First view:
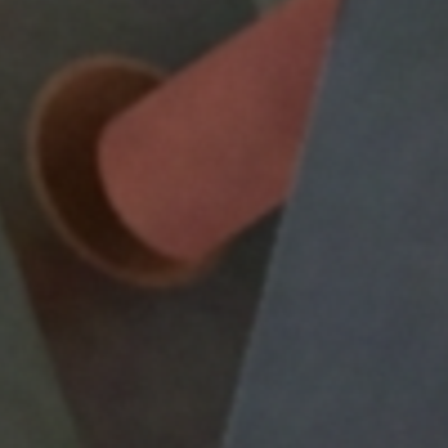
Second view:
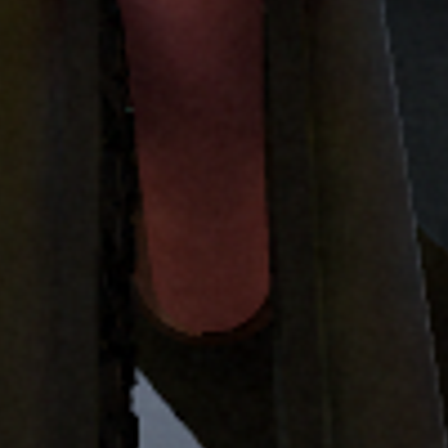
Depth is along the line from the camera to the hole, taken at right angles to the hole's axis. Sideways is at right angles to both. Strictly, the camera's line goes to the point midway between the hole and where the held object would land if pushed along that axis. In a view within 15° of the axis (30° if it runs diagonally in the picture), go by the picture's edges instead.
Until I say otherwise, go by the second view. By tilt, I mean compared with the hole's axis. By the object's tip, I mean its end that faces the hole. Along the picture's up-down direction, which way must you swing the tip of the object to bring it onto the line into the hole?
Upward
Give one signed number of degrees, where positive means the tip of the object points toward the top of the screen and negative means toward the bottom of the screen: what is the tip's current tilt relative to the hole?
-13
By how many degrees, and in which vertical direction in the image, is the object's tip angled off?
13° down
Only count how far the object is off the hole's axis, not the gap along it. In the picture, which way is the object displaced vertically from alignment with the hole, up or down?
Down
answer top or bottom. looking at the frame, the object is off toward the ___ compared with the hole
bottom
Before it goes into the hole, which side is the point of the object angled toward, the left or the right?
It's angled toward the left.
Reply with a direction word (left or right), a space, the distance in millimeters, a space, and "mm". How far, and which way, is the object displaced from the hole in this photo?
right 0.7 mm
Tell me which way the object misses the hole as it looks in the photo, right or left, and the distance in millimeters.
Right, 0.7 millimeters
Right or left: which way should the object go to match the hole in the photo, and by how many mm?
Left, 0.7 mm
